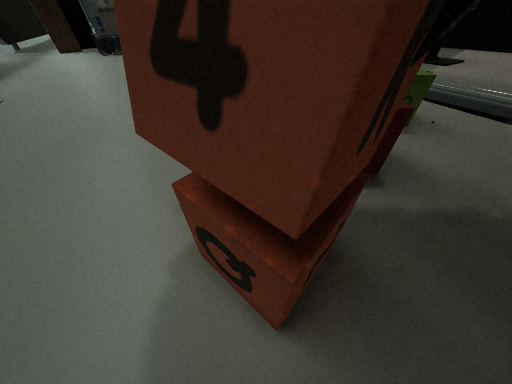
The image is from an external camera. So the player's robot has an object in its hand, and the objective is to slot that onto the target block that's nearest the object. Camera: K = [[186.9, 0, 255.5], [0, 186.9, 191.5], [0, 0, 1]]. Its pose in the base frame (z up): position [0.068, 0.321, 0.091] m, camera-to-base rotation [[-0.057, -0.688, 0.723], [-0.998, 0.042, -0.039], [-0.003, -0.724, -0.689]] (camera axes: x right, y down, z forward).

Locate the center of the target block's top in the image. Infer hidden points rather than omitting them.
(272, 179)
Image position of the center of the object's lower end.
(263, 151)
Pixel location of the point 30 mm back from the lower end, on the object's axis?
(291, 15)
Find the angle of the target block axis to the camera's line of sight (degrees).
51°
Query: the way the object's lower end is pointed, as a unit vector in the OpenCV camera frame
[-0.17, 0.83, 0.53]
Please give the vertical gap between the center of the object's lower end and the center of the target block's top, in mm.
12.0 mm
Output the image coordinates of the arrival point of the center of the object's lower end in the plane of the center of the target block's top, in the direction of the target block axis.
(262, 182)
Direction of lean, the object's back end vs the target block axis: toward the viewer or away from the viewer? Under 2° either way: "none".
Away
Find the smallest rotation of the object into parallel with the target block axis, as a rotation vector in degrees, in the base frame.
[-11, -10, 0]
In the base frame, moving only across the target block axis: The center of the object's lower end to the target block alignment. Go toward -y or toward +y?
-y
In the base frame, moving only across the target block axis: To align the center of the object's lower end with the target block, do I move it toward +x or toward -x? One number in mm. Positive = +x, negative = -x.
1.4
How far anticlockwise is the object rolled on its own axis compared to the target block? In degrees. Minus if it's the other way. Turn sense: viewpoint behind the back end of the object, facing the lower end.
0
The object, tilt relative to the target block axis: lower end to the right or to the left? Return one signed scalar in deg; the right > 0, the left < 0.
-9
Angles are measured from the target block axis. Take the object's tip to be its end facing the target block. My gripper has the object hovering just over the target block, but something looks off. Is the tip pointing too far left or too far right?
Too far left.
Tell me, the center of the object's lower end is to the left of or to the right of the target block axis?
Left
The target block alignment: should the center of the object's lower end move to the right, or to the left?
Right
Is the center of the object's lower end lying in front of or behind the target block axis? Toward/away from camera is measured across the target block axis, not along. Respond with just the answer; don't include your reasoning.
In front
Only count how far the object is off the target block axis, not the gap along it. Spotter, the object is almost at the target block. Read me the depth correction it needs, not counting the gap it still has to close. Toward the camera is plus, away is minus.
-1.8 mm
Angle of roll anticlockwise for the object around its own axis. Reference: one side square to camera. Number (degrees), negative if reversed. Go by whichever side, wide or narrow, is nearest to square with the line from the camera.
-34
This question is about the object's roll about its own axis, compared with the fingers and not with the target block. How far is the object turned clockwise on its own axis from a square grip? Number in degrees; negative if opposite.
0
